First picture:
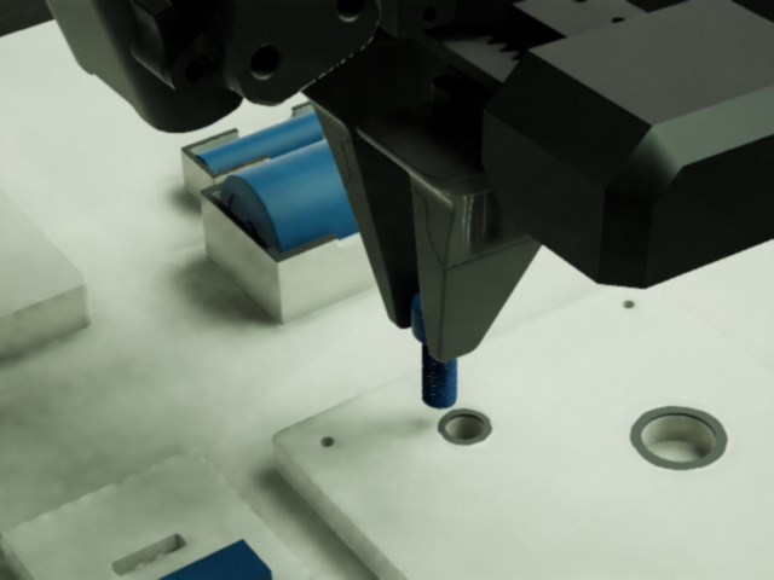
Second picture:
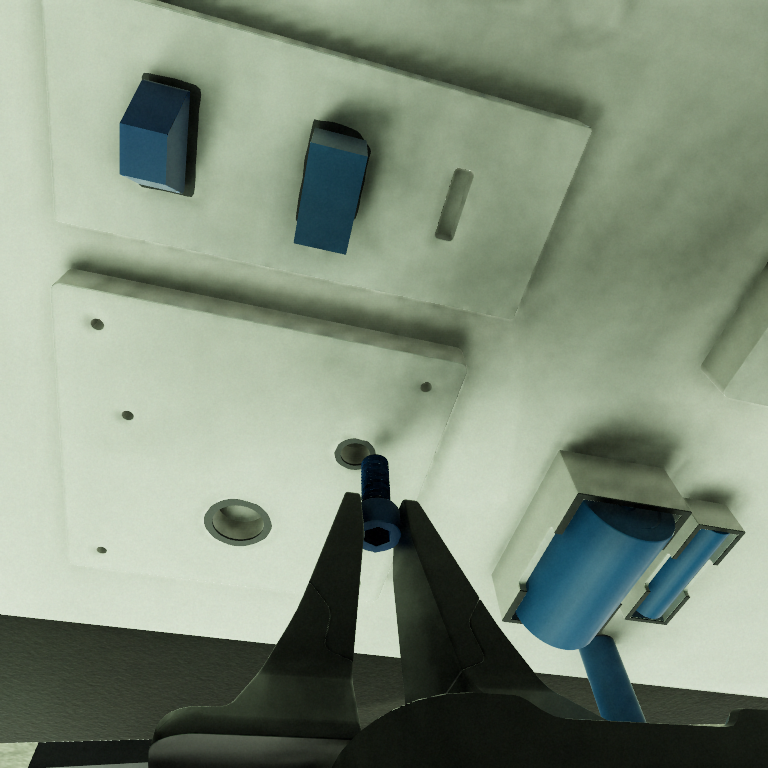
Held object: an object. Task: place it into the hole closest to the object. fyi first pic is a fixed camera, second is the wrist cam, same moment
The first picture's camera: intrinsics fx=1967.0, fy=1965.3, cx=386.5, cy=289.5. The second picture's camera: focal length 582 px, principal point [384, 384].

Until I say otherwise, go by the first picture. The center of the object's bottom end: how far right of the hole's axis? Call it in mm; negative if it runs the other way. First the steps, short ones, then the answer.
Leading end at [439, 399], hole at [464, 426]
Gap along the axis ≈ 6.5 mm
Pushed straight in, it lands at [439, 420]
Its miss has a component of 25.1 px left
Scale that way ≈ 4.28 px/mm
Offset = 25.1 / 4.28 = 5.9 mm
Answer: -5.9
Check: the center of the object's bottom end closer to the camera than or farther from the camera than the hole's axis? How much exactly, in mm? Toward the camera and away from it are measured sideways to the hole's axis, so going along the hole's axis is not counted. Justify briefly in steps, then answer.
The first picture: leading end at [439, 399], hole at [464, 426]
The second picture: leading end at [374, 463], hole at [355, 454]
Let g be the gap along the axis, d the offset away from the first picture's camera, and s the offset to the right in the first picture
s ≈ -5.9 mm
In the first picture it looks 6.4 mm out along the axis: 0.76 g + 0.66 d + 0.01 s = 6.4
In the second picture it looks 5.9 mm across the axis (right is positive): 0.67 d - 0.74 s = 5.9
Solving: g = 6.5 mm, d = 2.3 mm
Answer: farther, 2.3 mm
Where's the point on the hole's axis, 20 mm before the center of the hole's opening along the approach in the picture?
[464, 360]
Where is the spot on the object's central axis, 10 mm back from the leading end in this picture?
[439, 365]
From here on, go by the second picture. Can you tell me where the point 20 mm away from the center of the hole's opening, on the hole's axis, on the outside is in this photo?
[354, 501]
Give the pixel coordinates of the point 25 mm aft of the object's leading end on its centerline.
[376, 527]
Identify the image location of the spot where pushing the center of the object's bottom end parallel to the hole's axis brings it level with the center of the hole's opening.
[374, 449]
